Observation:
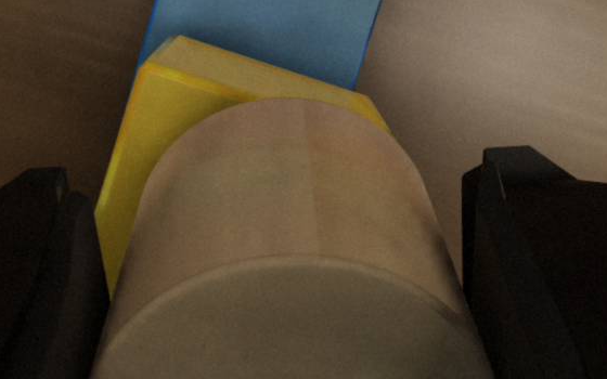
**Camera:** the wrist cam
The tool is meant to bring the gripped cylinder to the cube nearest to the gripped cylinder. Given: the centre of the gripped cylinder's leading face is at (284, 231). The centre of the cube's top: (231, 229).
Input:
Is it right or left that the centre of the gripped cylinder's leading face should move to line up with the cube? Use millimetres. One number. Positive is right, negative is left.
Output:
-5.6
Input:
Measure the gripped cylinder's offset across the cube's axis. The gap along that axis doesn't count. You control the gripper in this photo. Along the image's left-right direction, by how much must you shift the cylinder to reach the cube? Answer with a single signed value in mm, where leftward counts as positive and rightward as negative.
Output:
+5.6 mm
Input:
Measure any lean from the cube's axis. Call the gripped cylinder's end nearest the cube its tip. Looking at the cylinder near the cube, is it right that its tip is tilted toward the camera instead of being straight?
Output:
Yes
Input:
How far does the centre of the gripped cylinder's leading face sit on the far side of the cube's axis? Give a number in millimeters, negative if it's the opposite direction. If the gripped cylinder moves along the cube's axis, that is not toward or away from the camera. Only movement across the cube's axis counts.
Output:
-1.2
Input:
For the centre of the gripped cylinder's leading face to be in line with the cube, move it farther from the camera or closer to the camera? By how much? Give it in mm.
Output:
farther, 1.2 mm
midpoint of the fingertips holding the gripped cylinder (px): (285, 264)
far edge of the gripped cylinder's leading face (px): (280, 351)
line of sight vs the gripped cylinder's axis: 29°
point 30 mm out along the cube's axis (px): (216, 363)
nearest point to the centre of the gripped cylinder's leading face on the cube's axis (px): (230, 241)
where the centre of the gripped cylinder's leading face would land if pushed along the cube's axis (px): (283, 219)
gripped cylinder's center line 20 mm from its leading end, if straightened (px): (290, 313)
